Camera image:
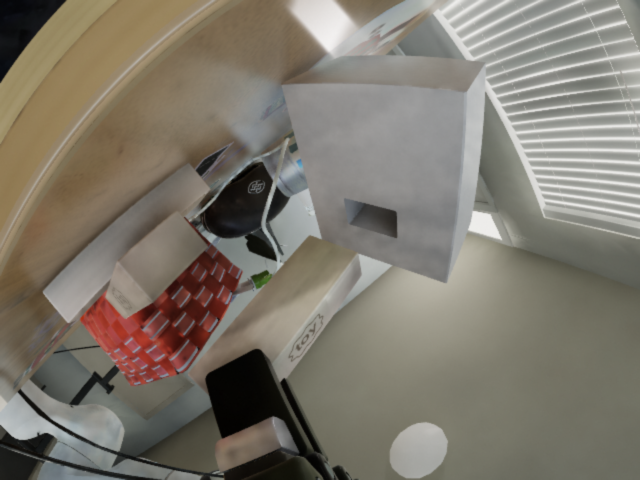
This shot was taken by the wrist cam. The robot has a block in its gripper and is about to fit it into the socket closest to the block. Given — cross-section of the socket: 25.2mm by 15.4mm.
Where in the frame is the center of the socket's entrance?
[370, 218]
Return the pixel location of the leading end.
[335, 254]
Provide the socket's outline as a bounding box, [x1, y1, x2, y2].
[343, 197, 397, 238]
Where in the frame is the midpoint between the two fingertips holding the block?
[247, 378]
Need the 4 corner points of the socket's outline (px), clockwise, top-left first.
[343, 197], [396, 211], [397, 238], [348, 224]
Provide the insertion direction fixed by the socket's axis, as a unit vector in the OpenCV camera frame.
[0.55, -0.65, 0.52]
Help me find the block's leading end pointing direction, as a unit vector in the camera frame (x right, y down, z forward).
[0.56, -0.66, 0.50]
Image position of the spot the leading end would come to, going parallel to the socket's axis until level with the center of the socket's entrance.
[358, 225]
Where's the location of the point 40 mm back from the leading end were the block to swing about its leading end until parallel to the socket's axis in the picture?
[277, 327]
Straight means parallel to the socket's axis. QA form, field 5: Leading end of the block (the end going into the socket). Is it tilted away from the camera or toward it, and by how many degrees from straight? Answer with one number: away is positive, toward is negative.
-1.8°
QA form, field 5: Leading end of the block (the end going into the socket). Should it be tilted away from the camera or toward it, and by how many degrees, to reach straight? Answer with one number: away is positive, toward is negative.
1.8°
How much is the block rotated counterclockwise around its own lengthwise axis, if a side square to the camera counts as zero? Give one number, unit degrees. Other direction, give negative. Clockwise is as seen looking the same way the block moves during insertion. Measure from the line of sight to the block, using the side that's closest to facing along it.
32.5
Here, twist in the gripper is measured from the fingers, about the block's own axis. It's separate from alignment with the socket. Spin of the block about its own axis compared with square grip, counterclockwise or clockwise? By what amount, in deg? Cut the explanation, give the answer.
Clockwise, 4.6°
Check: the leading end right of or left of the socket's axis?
Left
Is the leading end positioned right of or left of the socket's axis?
Left
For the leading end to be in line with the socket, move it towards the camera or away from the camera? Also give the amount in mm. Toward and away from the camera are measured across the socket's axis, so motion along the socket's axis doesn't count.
Towards, 9.0 mm
